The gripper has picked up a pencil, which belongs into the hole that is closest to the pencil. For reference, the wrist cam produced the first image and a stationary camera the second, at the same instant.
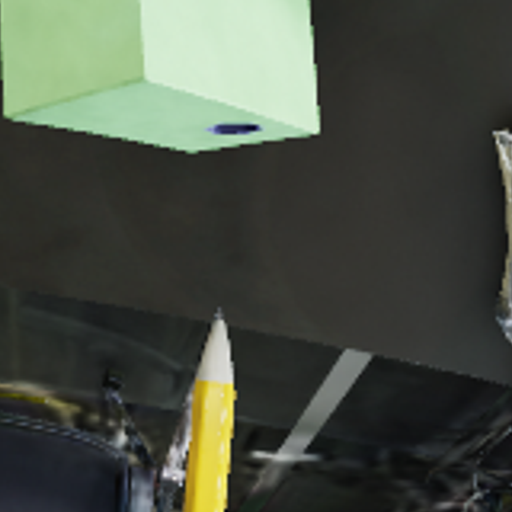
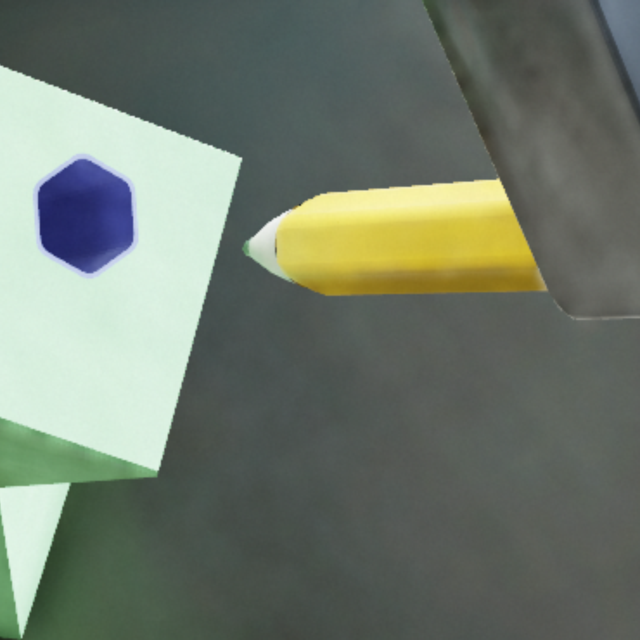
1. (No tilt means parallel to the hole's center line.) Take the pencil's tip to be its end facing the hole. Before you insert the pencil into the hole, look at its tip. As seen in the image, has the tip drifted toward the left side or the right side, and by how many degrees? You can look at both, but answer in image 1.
The right side, 6 degrees
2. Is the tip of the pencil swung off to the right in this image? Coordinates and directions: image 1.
Yes.
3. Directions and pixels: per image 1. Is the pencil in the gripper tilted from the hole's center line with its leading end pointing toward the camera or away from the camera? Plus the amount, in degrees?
0°
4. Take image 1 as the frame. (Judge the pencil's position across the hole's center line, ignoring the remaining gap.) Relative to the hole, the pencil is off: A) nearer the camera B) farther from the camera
B
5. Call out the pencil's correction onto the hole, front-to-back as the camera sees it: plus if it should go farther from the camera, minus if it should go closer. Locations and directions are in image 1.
-4 mm
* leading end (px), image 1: [220, 306]
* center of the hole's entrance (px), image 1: [234, 128]
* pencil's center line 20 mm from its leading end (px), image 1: [211, 416]
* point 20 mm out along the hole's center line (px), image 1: [240, 239]
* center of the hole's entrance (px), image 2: [86, 216]
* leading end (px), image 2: [246, 248]
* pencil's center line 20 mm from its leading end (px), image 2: [350, 243]
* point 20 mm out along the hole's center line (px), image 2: [187, 193]
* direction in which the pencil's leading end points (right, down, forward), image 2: [-0.35, -0.06, 0.94]
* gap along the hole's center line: 32 mm
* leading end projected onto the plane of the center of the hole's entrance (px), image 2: [79, 279]
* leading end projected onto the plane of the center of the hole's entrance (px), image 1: [212, 133]
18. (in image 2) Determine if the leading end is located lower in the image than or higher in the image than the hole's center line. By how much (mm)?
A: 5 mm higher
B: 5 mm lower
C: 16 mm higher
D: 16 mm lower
B
